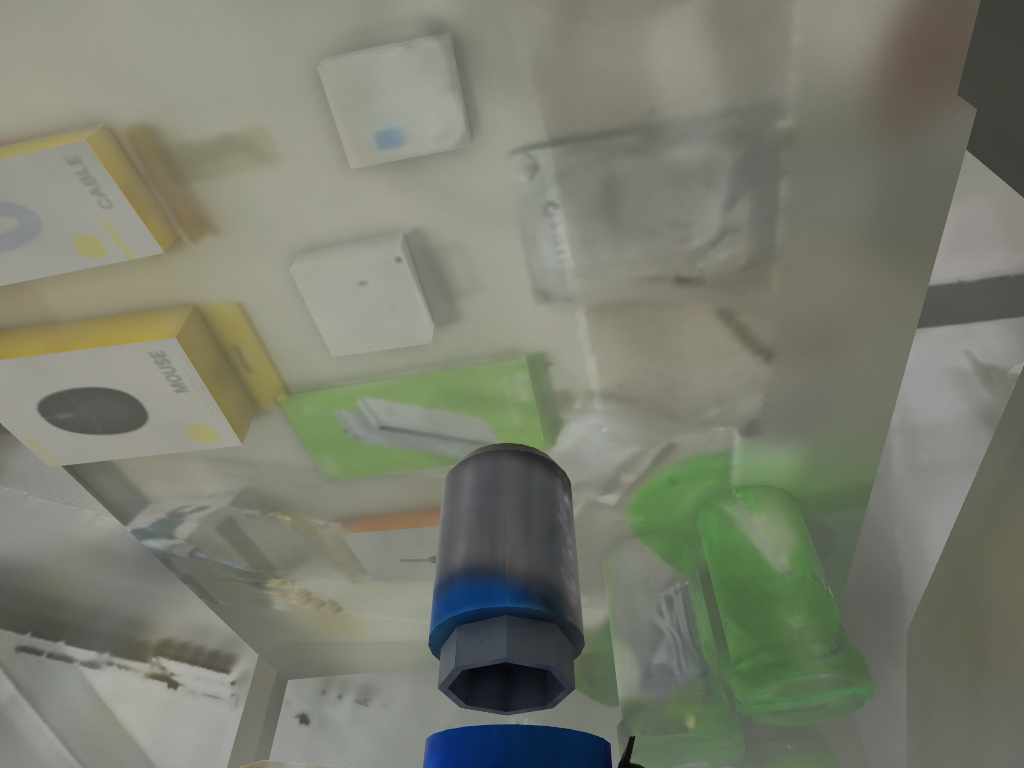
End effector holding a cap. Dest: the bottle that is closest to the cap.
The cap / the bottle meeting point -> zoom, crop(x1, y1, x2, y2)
crop(370, 488, 650, 768)
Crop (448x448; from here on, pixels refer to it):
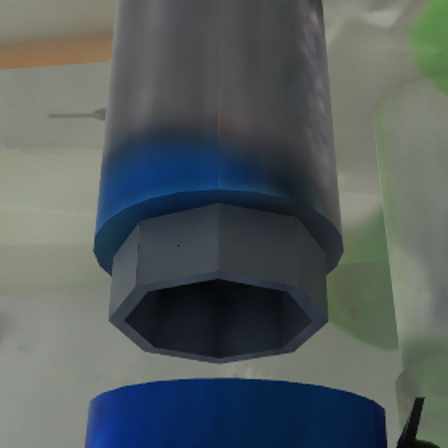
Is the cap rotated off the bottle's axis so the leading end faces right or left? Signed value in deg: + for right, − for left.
1
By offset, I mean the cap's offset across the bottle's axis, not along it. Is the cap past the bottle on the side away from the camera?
No
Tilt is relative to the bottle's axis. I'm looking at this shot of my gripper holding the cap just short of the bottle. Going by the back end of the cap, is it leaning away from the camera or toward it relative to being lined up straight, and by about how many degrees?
Away from the camera, 7°
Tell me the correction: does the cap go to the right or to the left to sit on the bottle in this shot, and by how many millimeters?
To the left, 1.7 millimeters
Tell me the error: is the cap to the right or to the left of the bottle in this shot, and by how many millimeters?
To the right, 1.7 millimeters
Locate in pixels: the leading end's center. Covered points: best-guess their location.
(236, 413)
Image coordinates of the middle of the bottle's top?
(217, 321)
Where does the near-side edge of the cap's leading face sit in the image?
(237, 378)
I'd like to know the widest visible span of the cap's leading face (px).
297 px
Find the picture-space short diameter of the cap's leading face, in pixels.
64 px
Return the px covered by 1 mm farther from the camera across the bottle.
4.3
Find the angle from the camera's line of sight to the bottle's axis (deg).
68 degrees
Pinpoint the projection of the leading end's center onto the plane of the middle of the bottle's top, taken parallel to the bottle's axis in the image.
(235, 312)
